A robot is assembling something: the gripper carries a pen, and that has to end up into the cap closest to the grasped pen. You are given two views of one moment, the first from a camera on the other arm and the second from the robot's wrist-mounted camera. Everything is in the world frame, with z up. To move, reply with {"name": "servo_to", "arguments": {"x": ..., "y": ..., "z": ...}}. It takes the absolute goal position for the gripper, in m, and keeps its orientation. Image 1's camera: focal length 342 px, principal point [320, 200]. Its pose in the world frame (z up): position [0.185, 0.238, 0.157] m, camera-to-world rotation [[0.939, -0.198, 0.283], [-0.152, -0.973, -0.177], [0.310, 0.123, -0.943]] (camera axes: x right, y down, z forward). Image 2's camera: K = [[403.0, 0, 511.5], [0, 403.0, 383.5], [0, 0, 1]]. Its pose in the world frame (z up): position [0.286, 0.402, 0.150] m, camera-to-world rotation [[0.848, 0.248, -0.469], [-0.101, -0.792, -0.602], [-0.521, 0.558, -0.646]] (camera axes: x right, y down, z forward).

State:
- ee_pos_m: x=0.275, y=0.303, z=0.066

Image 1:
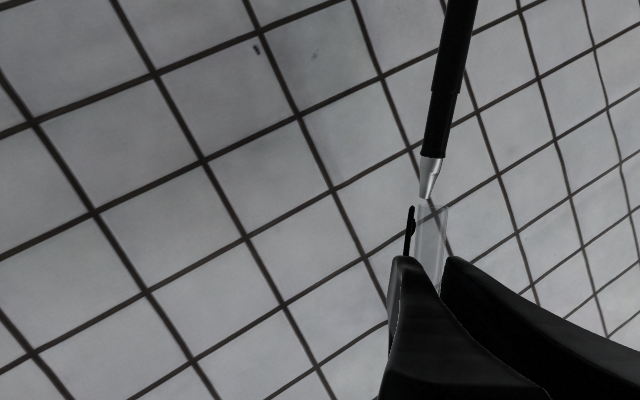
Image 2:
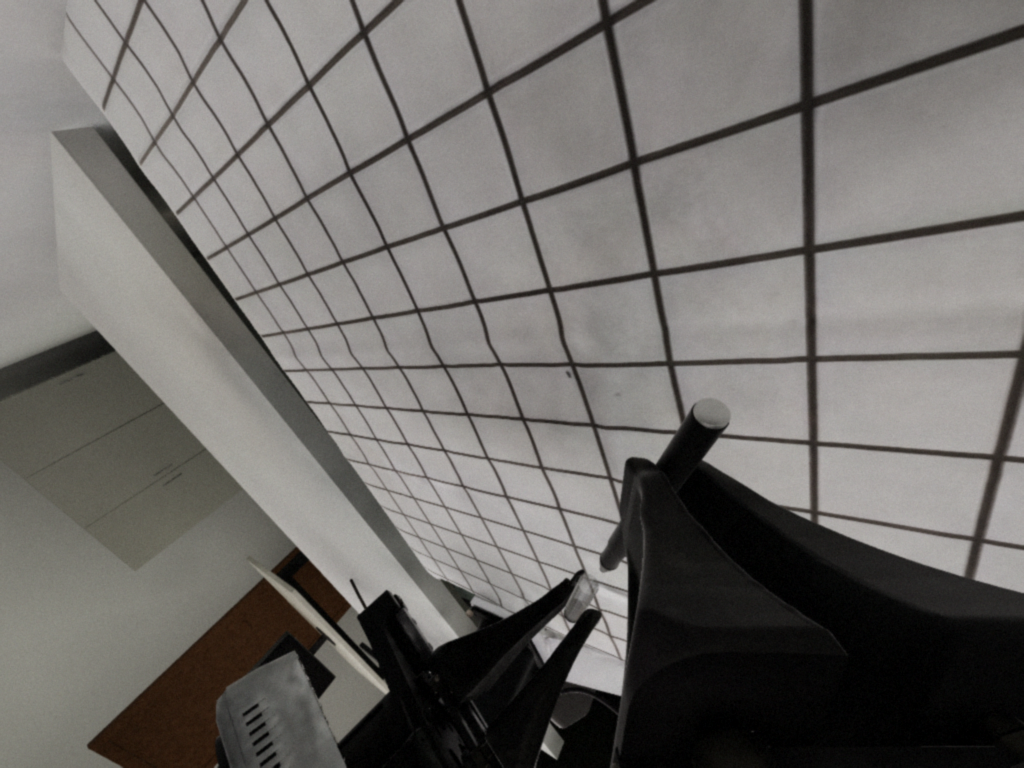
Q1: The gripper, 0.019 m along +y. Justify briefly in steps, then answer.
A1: Now at x=0.275, y=0.303, z=0.066
Move by x=0.000, y=0.019, z=0.000
x: 0.275 + 0.000 = 0.275
y: 0.303 + 0.019 = 0.322
z: 0.066 + 0.000 = 0.066
Answer: {"name": "servo_to", "arguments": {"x": 0.275, "y": 0.322, "z": 0.066}}
